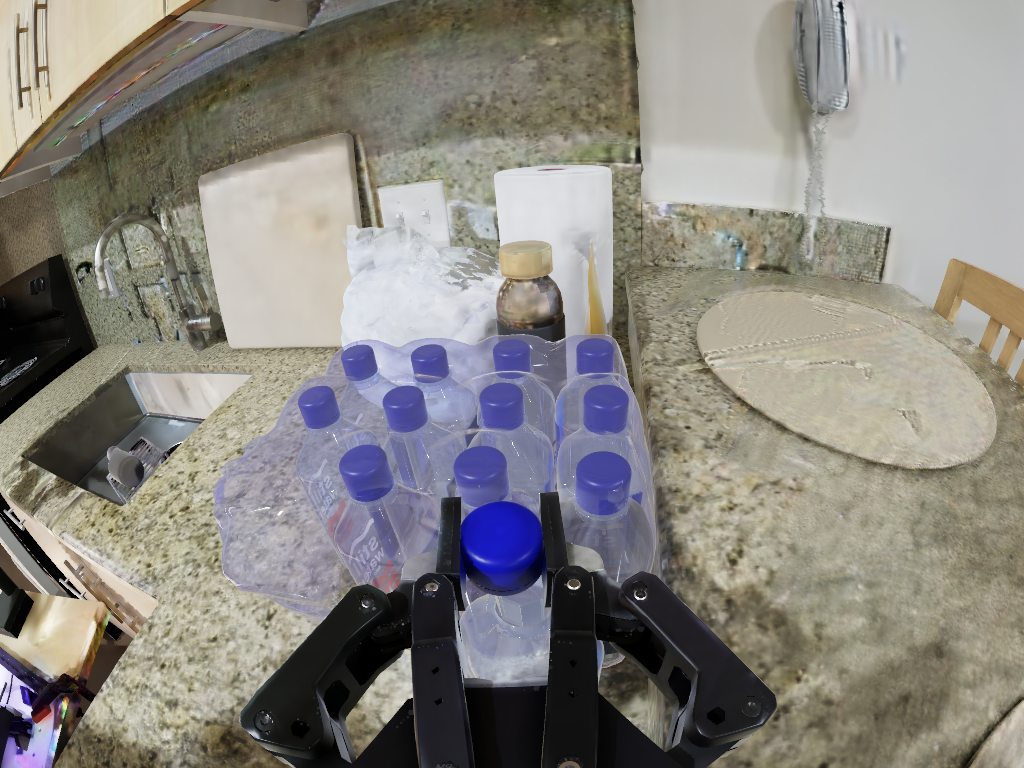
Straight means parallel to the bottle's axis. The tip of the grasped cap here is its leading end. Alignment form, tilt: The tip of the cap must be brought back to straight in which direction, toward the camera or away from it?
The tip must be brought back 6° toward the camera.

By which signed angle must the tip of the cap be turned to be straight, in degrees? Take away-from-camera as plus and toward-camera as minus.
-6°

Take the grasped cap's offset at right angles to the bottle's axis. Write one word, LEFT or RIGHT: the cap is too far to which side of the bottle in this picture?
LEFT

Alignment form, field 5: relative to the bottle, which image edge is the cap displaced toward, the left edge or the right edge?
Left edge

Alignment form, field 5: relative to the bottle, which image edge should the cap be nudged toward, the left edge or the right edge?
Right edge
